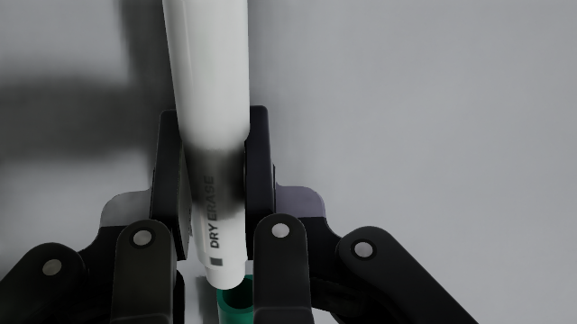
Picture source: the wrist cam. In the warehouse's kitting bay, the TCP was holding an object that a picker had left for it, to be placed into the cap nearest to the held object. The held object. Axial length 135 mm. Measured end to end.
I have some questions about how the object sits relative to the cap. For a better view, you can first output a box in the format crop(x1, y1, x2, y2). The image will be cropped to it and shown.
crop(150, 144, 330, 324)
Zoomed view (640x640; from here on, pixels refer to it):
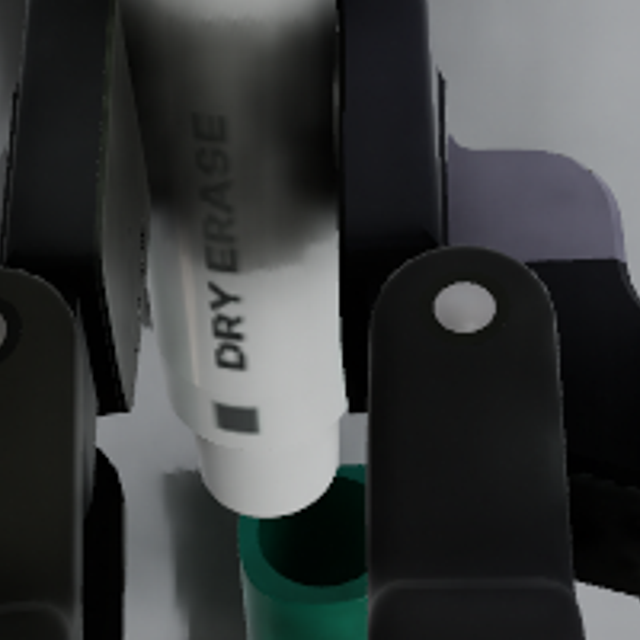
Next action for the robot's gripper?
Shift the object 0.50 cm to the right and 0.81 cm away from the viewer. Then slide it straight in.
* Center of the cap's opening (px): (324, 529)
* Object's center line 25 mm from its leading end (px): (256, 292)
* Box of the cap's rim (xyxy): [257, 474, 390, 587]
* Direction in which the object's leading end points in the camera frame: [-0.03, 0.73, 0.68]
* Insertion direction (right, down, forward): [-0.03, 0.73, 0.68]
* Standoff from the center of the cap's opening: 2.34 cm
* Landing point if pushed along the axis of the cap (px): (280, 600)
